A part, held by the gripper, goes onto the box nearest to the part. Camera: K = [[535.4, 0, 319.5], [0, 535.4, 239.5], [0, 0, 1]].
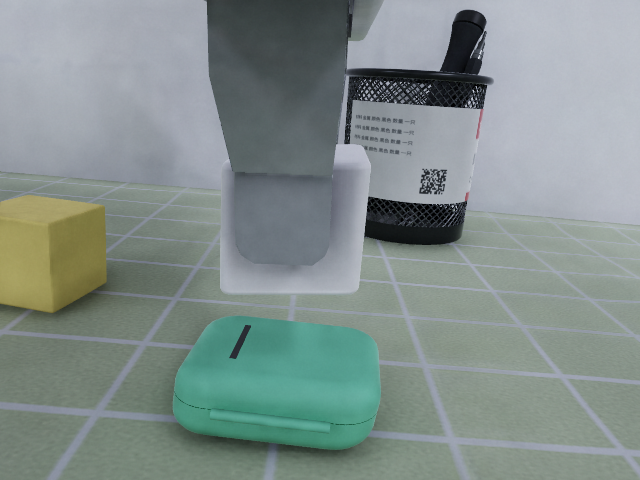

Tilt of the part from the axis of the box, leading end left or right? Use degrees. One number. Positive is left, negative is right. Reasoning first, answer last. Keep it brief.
Leading end at (292, 272)
10 mm back along its center line: (291, 234)
If it were straight, that would be at (295, 234)
The difference has a component of 4.0 px left
At about 4.0 px/mm, that's 4.0 / 4.0 = 1.0 mm
Its top leans asin(1.0 / 10) = 6° that way, so its leading end points right
=> -6
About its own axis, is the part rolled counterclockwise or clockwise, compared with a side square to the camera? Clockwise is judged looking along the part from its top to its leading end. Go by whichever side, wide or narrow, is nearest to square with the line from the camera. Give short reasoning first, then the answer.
Across its leading end, its midline runs from (229, 272) to (356, 272)
Square to the camera, that would run from (228, 274) to (356, 270)
So it's rolled about 5° clockwise
=> Clockwise
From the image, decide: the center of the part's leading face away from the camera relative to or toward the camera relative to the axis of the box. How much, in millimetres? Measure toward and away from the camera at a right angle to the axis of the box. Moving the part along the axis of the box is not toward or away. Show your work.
Leading end at (292, 272), box at (287, 345)
Gap along the axis ≈ 20.9 mm
Pushed straight on, it lands at (287, 346)
Its miss has a component of 0.6 px toward the camera
Scale that way ≈ 1.77 px/mm
Offset = 0.6 / 1.77 = 0.3 mm
=> Toward, 0.3 mm
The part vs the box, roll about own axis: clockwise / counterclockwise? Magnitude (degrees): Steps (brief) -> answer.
Across its leading end, its midline runs from (229, 272) to (356, 272)
Matched to the box, that would run from (230, 271) to (356, 273)
So it's rolled about 2° counterclockwise
=> Counterclockwise, 2°
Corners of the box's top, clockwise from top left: (218, 309), (371, 326), (375, 391), (181, 369)
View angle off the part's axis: 69°
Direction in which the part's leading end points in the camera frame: [0.01, 0.96, 0.29]
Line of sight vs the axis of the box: 62°
